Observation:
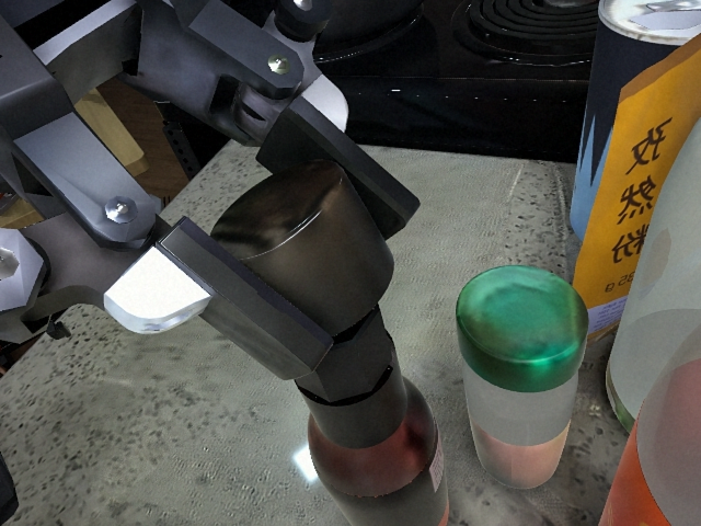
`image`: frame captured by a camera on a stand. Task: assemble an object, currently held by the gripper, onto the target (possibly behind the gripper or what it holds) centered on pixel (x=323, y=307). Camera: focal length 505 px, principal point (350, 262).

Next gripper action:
Tilt the object's top 13° to the right and 13° nearer to the camera, pivoting on its leading end. Shift the object 3 mm to the left and 2 mm further from the camera. Then slide it straight on.
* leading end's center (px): (329, 287)
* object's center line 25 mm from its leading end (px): (272, 206)
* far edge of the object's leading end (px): (318, 252)
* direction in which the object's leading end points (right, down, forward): [0.46, 0.71, 0.53]
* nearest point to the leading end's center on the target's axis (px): (315, 285)
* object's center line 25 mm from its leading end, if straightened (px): (301, 207)
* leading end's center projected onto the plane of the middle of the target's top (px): (337, 310)
